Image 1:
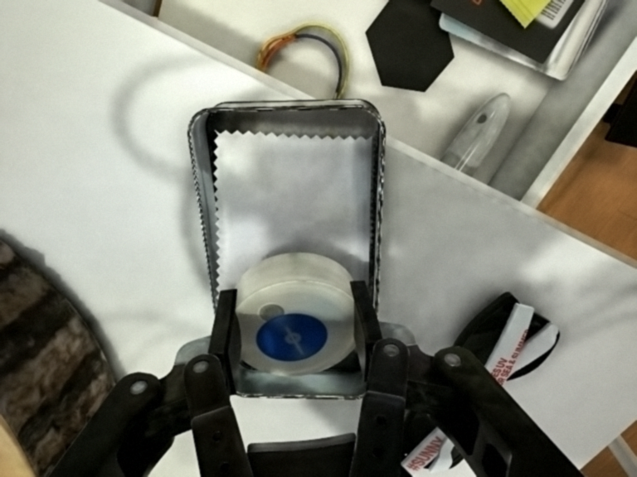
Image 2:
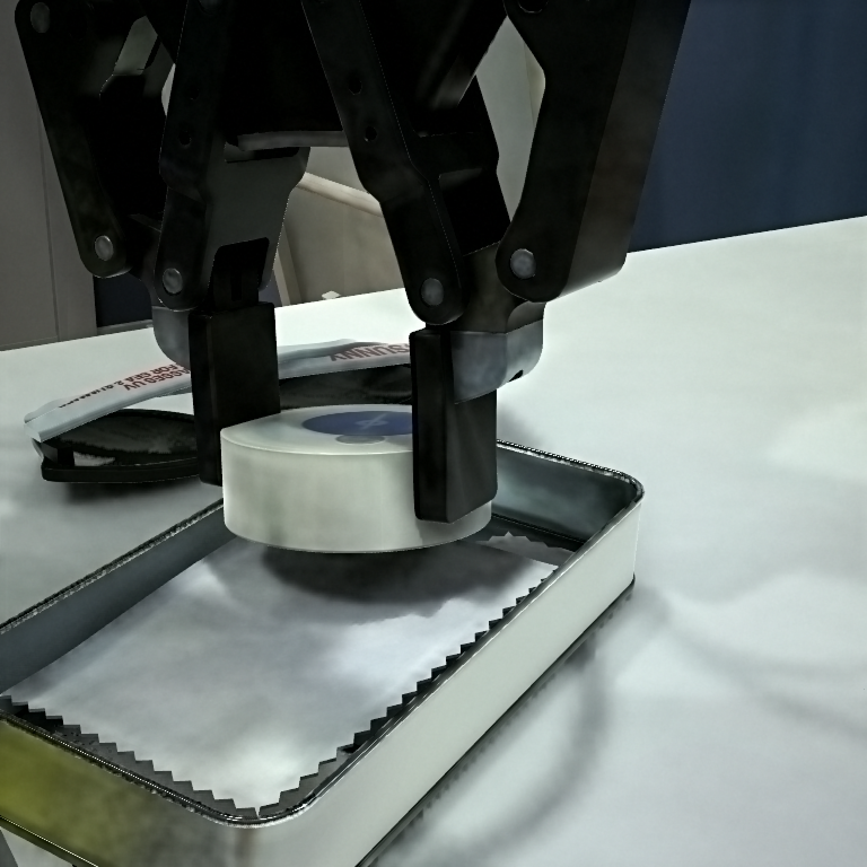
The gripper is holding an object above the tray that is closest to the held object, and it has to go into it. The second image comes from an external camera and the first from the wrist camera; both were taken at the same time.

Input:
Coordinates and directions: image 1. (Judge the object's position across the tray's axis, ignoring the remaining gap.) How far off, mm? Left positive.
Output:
-3.5 mm
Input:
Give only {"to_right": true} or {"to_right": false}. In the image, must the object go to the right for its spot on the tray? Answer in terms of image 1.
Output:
{"to_right": false}
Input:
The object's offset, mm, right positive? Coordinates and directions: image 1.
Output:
3.5 mm
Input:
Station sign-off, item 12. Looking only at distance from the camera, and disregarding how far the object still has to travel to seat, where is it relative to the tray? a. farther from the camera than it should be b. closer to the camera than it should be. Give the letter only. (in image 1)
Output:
a
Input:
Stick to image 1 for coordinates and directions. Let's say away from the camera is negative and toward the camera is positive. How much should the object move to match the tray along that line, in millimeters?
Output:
+8.4 mm
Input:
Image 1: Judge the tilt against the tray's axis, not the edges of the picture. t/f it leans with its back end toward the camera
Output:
false
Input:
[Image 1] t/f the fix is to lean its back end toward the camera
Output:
true
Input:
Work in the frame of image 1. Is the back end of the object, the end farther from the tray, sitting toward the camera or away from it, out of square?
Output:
Away from it
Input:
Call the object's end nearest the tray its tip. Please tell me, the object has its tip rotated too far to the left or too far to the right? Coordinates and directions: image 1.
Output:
Too far to the left.
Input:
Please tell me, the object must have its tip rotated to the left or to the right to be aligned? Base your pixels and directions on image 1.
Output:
To the right.
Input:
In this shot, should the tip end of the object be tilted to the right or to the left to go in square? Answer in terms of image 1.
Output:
It should be tilted to the right.
